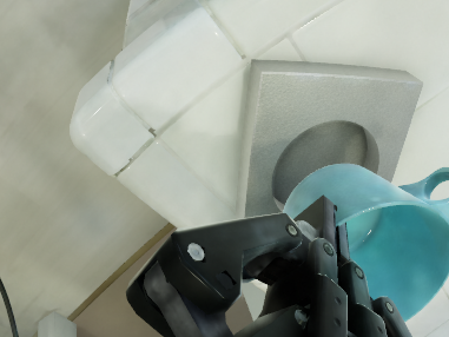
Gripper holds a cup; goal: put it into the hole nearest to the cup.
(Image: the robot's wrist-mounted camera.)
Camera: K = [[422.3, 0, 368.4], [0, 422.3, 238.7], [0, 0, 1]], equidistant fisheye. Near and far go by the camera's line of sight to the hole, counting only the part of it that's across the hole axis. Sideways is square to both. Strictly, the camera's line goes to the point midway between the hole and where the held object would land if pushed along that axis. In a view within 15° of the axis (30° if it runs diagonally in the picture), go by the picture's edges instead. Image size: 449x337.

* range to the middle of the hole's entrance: 27.5 cm
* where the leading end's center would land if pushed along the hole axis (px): [318, 189]
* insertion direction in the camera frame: [-0.46, -0.63, 0.62]
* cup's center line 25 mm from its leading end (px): [349, 235]
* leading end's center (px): [333, 211]
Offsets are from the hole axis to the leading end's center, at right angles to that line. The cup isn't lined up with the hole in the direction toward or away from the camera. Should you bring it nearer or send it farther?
Nearer
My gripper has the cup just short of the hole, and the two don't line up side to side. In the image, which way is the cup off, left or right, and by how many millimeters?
Left, 11 mm
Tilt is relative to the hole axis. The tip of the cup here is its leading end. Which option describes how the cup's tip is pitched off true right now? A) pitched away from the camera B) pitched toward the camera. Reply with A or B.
A
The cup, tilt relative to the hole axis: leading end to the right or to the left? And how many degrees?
0 deg
